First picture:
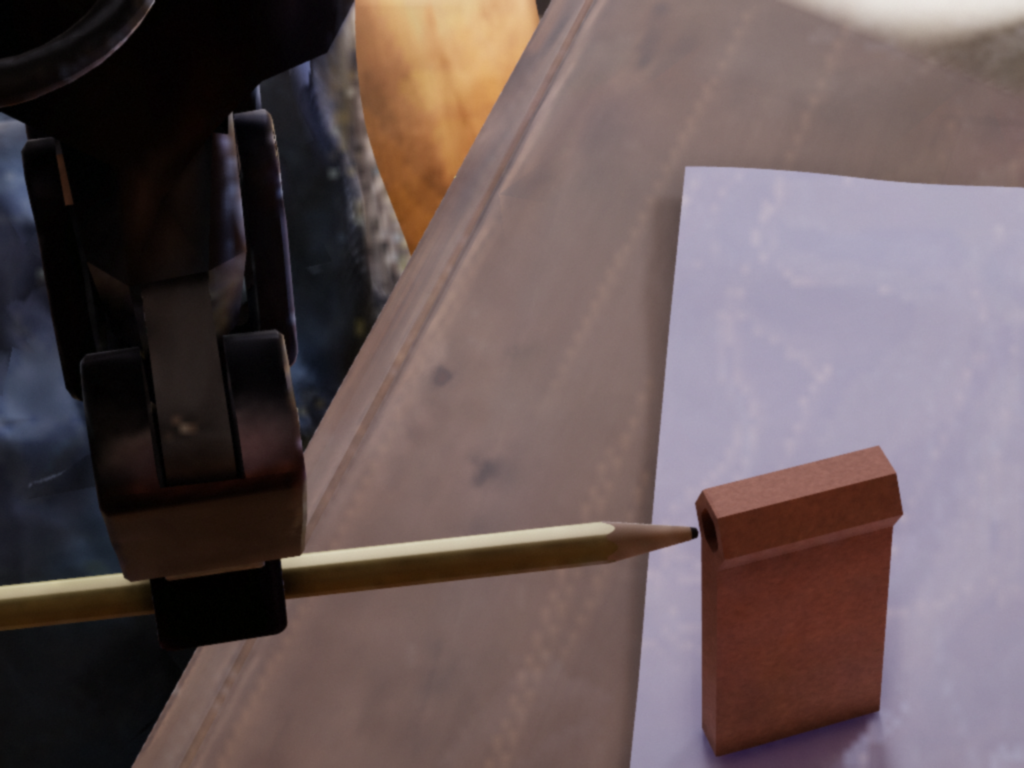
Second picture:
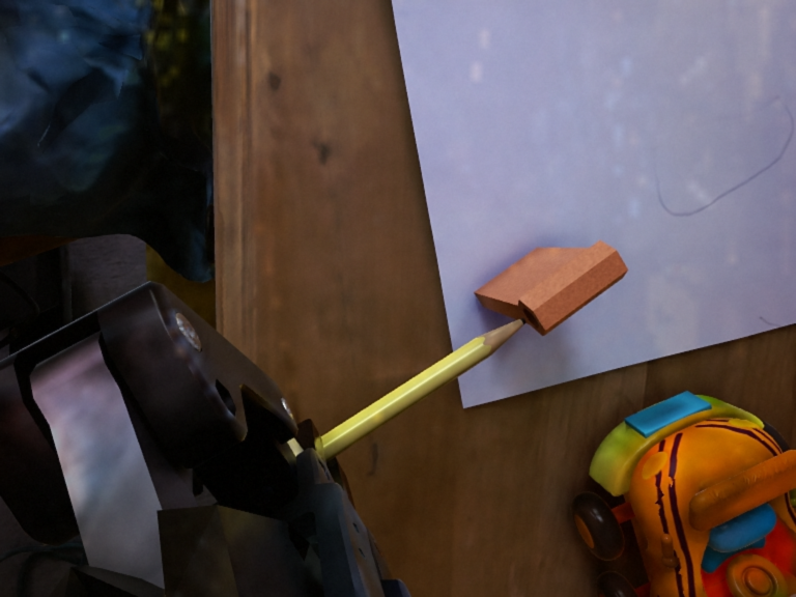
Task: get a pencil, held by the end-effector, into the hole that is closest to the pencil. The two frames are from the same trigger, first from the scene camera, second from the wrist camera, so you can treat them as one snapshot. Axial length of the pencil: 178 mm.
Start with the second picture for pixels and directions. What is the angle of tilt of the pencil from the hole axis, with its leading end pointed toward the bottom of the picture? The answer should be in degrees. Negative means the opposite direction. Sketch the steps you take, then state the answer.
Leading end at [525, 319]
50 mm back along its center line: [395, 403]
If it were straight, that would be at [400, 411]
The difference has a component of 8.4 px toward the top of the picture
At about 3.23 px/mm, that's 8.4 / 3.23 = 2.6 mm
Its rear end leans asin(2.6 / 50) = 3° that way, so its leading end points toward the bottom of the picture
=> 3

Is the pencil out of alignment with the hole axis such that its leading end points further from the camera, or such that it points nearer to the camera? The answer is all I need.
further
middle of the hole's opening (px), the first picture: [709, 531]
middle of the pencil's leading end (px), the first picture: [698, 532]
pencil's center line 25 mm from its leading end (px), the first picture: [559, 547]
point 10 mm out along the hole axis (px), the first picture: [655, 544]
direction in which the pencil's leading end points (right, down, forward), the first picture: [0.98, -0.09, 0.19]
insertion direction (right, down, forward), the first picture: [0.96, -0.23, 0.19]
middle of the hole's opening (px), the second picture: [530, 317]
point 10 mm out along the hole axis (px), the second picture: [506, 335]
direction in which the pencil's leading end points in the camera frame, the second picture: [0.84, -0.51, 0.19]
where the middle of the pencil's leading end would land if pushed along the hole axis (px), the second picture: [529, 316]
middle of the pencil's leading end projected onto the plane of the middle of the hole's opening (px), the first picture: [708, 529]
